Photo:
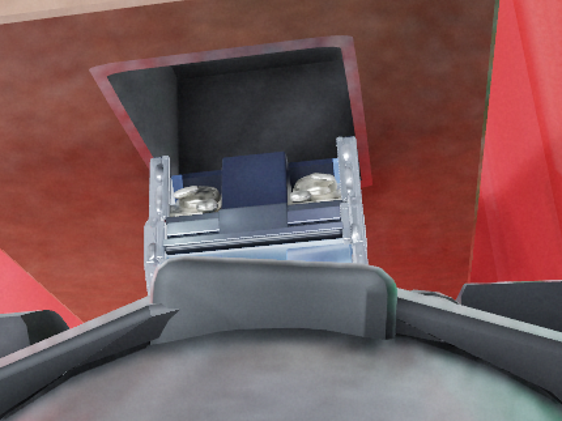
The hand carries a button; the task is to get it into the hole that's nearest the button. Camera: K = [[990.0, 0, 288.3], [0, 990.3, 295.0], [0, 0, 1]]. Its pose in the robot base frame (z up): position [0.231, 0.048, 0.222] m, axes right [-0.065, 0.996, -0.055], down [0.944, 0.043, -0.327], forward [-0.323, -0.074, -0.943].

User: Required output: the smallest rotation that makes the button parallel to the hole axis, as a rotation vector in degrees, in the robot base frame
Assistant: [0, 3, 0]
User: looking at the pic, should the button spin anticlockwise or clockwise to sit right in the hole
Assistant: anticlockwise
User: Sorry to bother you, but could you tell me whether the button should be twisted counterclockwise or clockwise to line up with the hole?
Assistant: Counterclockwise
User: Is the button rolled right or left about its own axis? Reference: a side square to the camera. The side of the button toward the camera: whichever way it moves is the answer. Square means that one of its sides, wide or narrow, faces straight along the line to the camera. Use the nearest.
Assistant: left
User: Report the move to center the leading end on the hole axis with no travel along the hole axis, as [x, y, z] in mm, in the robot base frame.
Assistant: [0.2, -1.4, 10.3]
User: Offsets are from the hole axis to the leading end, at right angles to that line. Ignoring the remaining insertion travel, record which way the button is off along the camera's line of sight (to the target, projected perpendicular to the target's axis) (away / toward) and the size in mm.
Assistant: Away, 10.2 mm
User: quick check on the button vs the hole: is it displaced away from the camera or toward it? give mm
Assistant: away from the camera, 10.2 mm
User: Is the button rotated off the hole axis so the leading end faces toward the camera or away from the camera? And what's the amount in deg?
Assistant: away, 4°
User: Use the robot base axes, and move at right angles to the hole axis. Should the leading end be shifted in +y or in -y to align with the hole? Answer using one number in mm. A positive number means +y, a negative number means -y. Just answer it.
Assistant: -1.4
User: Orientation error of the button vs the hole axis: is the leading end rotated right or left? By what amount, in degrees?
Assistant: 0°
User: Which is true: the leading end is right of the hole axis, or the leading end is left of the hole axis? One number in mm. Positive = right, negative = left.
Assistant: 2.1
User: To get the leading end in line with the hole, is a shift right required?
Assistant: no
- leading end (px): (266, 197)
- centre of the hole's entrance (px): (248, 134)
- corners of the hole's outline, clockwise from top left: (103, 73), (341, 44), (362, 182), (179, 201)
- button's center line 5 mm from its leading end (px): (267, 227)
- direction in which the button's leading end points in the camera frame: [-0.06, -0.92, 0.39]
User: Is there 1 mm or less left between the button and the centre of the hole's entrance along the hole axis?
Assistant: no
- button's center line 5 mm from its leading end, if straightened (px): (267, 228)
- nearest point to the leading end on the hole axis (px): (250, 167)
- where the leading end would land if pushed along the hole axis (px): (264, 166)
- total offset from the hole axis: 10.4 mm
